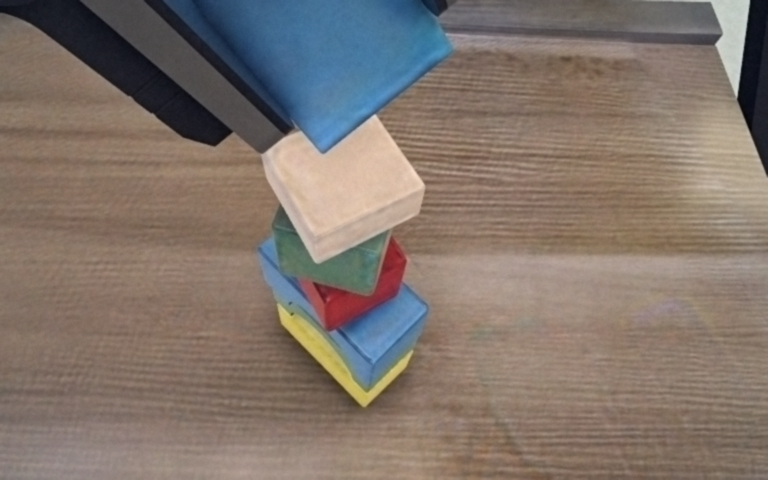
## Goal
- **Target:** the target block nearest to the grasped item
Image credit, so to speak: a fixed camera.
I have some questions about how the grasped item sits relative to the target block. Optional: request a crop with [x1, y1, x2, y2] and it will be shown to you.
[170, 0, 550, 380]
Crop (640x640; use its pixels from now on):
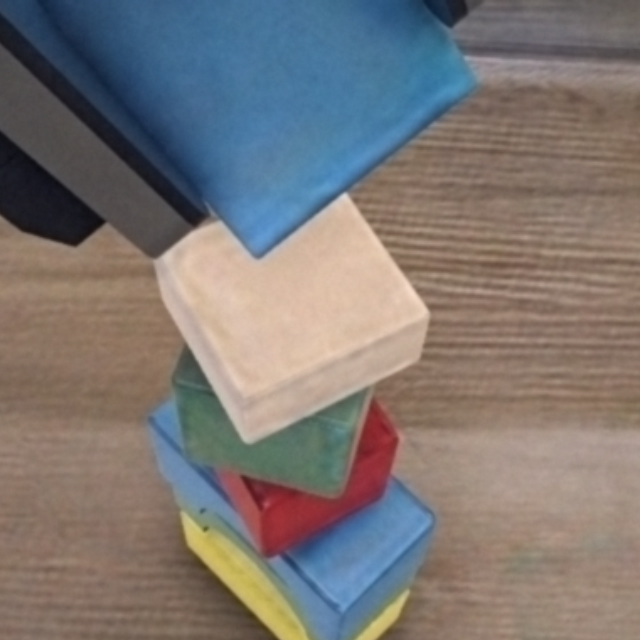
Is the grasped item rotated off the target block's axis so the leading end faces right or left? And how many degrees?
19.8 deg right
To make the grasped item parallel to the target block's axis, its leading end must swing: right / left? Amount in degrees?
19.8 deg left
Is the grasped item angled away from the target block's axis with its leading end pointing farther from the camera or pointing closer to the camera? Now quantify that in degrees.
17.8 deg farther
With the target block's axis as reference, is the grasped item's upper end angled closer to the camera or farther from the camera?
closer
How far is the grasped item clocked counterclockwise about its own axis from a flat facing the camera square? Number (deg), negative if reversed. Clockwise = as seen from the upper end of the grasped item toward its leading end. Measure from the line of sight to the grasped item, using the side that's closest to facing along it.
+2.8
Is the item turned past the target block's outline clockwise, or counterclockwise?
counterclockwise
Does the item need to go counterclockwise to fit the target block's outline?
No
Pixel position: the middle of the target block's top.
(291, 277)
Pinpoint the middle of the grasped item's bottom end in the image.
(295, 84)
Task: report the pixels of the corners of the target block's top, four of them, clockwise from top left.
(148, 245), (333, 169), (436, 311), (242, 403)
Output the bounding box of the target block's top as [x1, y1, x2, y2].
[148, 169, 436, 403]
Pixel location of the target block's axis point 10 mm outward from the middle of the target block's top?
(292, 234)
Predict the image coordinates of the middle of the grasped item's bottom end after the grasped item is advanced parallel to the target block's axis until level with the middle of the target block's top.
(291, 276)
